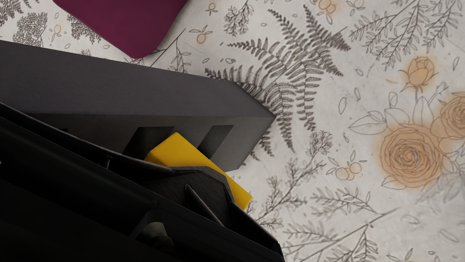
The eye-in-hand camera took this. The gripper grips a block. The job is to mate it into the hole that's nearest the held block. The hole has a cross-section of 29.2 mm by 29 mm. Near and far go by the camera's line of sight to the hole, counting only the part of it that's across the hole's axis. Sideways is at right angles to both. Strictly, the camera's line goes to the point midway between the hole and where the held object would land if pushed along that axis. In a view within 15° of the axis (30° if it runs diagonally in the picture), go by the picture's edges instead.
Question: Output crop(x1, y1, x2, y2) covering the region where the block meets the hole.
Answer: crop(70, 60, 210, 200)
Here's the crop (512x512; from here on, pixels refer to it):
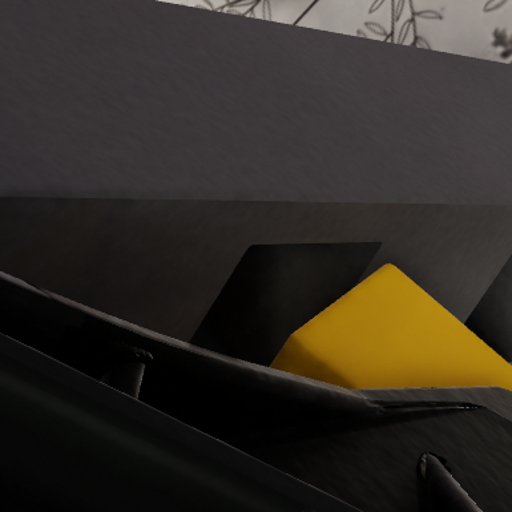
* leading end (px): (299, 356)
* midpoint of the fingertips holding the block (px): (401, 464)
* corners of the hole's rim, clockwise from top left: (249, 244), (384, 241), (280, 400), (138, 423)
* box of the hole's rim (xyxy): [138, 241, 384, 423]
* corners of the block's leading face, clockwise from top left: (290, 332), (389, 258), (307, 377), (205, 459)
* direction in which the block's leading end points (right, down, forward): [-0.76, -0.65, 0.06]
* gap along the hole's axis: 6.2 mm
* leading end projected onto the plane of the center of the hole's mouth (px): (269, 327)

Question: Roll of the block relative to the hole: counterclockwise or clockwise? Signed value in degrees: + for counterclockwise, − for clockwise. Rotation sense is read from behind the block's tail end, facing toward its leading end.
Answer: 13

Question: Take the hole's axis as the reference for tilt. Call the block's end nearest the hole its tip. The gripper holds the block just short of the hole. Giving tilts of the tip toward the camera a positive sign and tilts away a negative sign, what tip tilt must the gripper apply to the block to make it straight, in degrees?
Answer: -16°

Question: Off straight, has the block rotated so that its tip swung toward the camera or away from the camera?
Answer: Toward the camera
